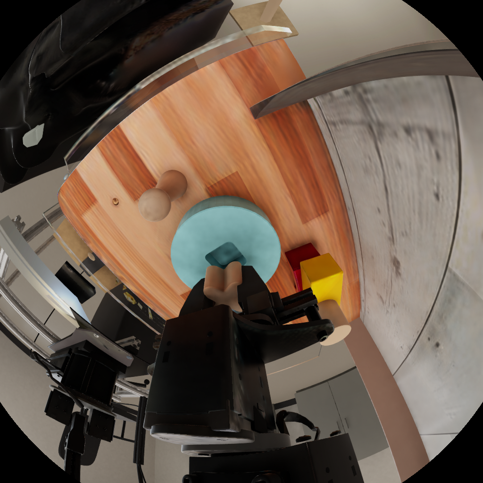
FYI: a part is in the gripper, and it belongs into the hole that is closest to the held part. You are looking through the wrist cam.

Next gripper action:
Tilt the part's rear end 4.6° farther from the camera, pivoting on its leading end. Roll it 22.8° counterclockwise, as seen from its rear end. Shift the part 3 mm closer to the camera. Then guide it straight in.
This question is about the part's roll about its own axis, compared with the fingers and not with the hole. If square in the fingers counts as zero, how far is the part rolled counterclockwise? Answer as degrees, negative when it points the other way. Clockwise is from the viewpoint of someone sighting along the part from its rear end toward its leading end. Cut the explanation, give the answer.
-10.2
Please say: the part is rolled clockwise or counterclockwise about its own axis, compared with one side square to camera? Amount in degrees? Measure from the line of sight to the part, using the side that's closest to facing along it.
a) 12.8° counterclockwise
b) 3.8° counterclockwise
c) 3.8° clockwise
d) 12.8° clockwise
a
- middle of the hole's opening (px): (226, 259)
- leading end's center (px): (226, 277)
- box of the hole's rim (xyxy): [203, 239, 248, 277]
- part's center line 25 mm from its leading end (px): (227, 300)
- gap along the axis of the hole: 20 mm
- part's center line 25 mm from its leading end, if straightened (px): (228, 302)
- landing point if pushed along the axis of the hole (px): (225, 262)
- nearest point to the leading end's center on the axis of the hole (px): (227, 275)
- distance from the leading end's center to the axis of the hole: 3 mm
